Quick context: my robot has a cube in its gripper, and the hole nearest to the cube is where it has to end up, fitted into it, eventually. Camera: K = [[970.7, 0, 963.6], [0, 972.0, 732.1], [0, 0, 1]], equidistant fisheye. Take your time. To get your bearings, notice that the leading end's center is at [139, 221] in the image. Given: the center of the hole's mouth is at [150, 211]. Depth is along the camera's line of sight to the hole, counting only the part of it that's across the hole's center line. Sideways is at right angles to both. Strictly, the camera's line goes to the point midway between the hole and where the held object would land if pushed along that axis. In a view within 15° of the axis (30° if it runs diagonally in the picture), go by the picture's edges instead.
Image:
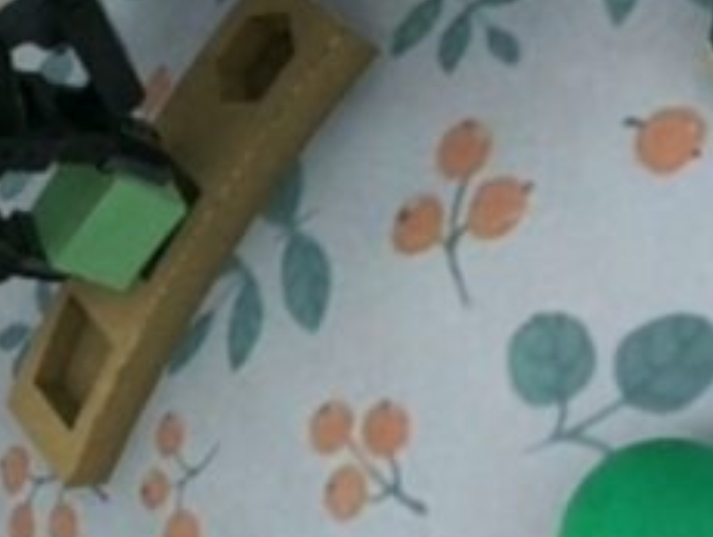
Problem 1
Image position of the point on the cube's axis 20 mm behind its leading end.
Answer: [104, 205]
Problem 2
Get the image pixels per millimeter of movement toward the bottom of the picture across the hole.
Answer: 2.8
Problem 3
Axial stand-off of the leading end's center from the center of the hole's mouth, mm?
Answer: 5 mm
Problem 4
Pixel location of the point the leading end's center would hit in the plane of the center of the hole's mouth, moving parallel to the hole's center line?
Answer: [148, 223]
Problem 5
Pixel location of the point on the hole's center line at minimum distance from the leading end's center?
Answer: [142, 209]
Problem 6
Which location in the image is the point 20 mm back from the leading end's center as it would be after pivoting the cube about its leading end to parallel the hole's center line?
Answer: [102, 213]
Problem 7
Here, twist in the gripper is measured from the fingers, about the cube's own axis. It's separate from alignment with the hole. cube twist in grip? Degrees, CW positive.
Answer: -7°
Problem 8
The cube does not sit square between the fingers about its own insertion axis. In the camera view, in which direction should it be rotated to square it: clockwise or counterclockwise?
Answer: Clockwise
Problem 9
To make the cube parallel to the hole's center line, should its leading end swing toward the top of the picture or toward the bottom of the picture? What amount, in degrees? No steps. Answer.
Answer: 8° up
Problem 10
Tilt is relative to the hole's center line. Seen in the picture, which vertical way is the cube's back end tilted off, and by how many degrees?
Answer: Up, 8°
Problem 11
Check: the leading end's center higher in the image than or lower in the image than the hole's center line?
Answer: Lower
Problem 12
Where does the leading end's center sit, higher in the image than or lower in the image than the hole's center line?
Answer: Lower
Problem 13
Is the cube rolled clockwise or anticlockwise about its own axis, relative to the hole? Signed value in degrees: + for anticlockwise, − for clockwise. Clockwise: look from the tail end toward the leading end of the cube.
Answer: -6
